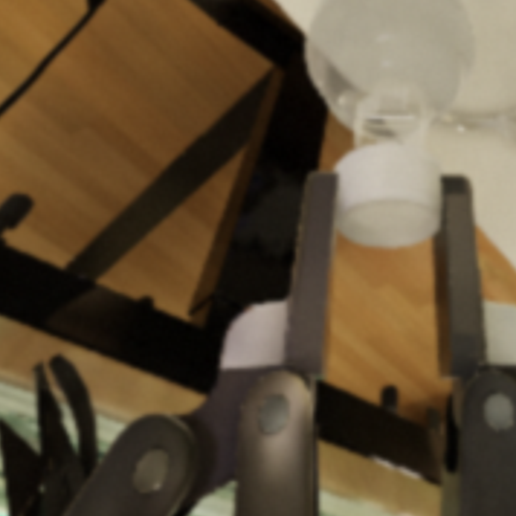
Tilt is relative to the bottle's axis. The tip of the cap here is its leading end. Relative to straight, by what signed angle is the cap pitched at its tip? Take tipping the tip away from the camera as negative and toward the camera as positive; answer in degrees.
+13°

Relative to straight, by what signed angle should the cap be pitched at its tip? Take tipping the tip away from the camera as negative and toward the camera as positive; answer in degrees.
-13°

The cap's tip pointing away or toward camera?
toward

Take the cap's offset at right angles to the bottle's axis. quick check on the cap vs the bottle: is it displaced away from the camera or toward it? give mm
toward the camera, 4.4 mm

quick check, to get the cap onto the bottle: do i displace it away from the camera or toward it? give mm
away from the camera, 4.4 mm
